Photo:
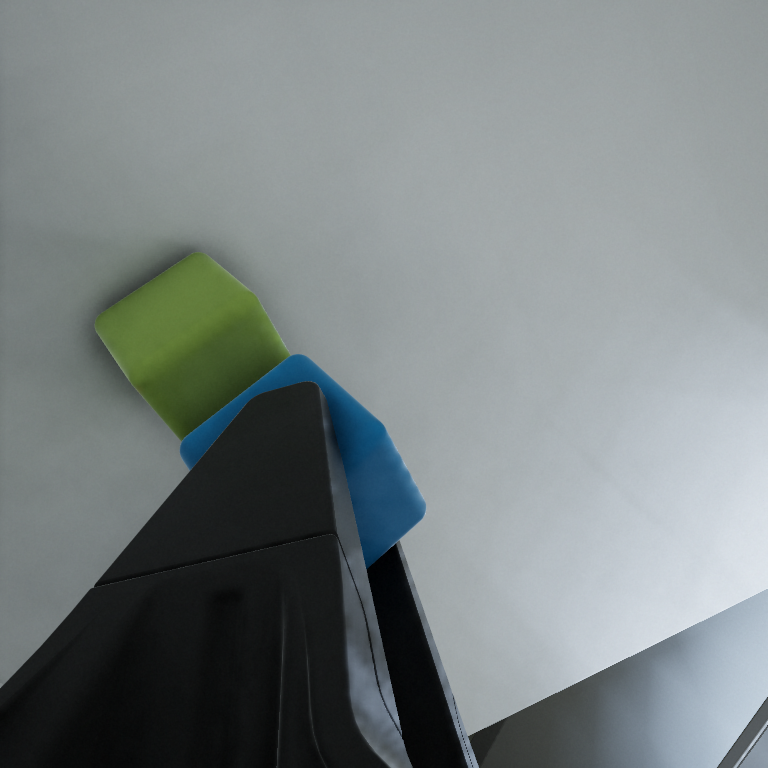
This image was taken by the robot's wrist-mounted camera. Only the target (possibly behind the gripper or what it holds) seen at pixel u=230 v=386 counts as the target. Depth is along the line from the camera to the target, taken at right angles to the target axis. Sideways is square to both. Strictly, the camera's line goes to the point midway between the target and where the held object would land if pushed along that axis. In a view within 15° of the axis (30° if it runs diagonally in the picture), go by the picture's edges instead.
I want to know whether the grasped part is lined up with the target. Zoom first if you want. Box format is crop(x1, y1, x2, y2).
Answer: crop(90, 110, 480, 500)
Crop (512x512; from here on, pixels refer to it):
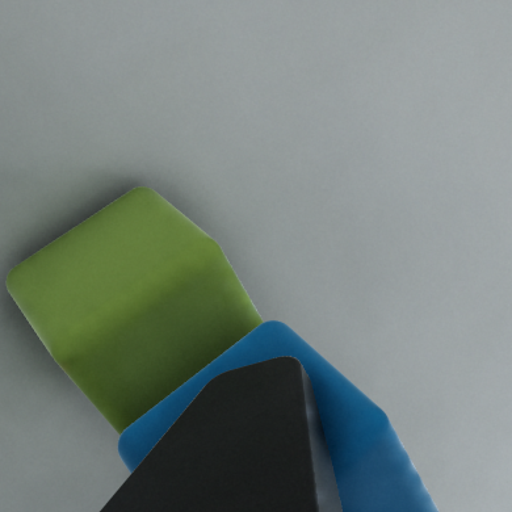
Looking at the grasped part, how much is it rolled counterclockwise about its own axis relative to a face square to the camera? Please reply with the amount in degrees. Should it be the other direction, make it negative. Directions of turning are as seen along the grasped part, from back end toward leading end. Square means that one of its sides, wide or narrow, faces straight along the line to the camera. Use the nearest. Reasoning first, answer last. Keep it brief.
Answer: Across its leading end, its midline runs from x=159, y=490 to x=308, y=370
Square to the camera, that would run from x=161, y=491 to x=307, y=368
So it's rolled about 2° clockwise
Final answer: -2
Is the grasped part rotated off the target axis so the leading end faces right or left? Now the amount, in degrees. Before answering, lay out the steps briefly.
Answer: Leading end at x=235, y=428
10 mm back along its center line: x=271, y=470
If it were straight, that would be at x=271, y=469
The difference has a component of 0.6 px left
At about 8.04 px/mm, that's 0.6 / 8.04 = 0.1 mm
Its back end leans asin(0.1 / 10) = 1° that way, so its leading end points right
Final answer: Right, 1 degree
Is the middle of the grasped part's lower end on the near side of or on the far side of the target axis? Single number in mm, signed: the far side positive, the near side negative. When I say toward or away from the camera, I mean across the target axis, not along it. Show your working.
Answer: Leading end at x=235, y=428, target at x=184, y=362
Gap along the axis ≈ 11.2 mm
Pushed straight on, it lands at x=200, y=388
Its miss has a component of 30.2 px to the far side
Scale that way ≈ 5.56 px/mm
Offset = 30.2 / 5.56 = 5.4 mm
Final answer: 5.4
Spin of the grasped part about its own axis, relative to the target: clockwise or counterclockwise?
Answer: Counterclockwise
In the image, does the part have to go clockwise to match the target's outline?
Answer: Yes.
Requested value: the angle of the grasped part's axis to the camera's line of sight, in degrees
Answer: 44 degrees
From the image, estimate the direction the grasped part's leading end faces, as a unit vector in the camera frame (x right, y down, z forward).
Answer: [-0.57, -0.47, 0.67]
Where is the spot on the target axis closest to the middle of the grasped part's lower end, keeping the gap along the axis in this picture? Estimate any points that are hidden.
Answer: x=220, y=402
